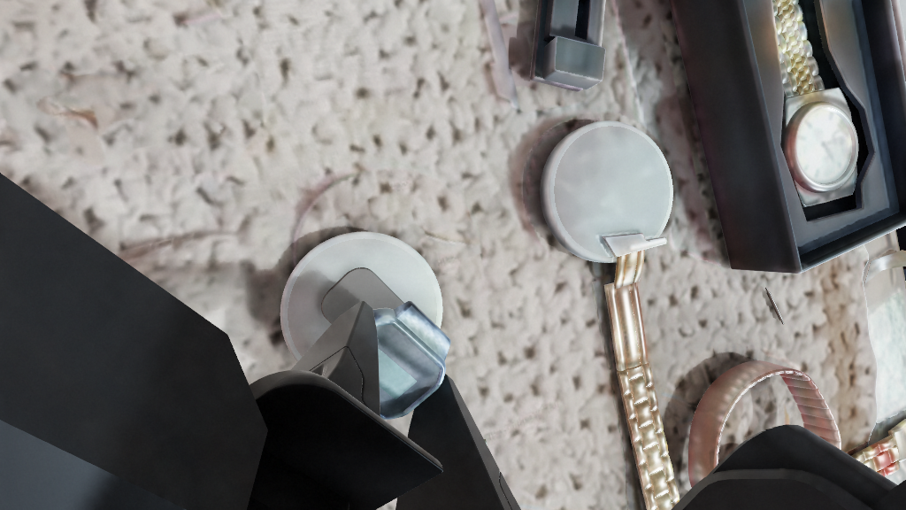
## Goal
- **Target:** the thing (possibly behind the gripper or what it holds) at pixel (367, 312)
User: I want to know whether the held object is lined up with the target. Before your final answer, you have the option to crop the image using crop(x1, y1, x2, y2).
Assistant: crop(270, 230, 510, 470)
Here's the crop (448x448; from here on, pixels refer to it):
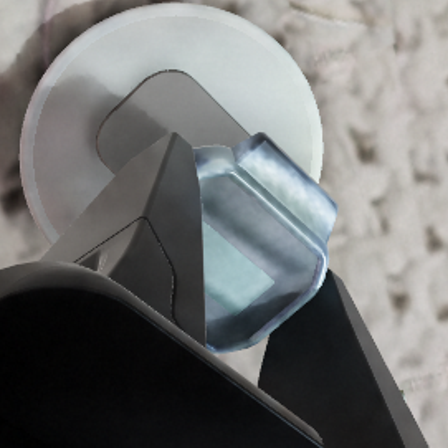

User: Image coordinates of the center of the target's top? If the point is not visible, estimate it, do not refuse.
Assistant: [183, 154]

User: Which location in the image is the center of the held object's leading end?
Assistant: [213, 239]

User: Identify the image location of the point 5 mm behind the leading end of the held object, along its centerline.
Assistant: [218, 257]

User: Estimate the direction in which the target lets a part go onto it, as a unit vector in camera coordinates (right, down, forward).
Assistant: [-0.25, -0.02, 0.97]

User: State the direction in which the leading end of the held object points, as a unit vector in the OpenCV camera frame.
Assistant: [-0.28, -0.39, 0.88]

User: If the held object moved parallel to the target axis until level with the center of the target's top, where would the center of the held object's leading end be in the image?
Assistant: [200, 214]

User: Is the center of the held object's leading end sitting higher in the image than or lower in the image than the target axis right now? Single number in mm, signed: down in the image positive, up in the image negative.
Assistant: 11.5

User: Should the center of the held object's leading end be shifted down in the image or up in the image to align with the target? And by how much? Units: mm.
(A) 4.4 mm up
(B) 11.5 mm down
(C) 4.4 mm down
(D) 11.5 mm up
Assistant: D

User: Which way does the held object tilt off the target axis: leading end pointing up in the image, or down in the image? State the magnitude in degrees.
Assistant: 22 deg up

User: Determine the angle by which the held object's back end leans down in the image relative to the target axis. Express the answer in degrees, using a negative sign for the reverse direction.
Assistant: 22
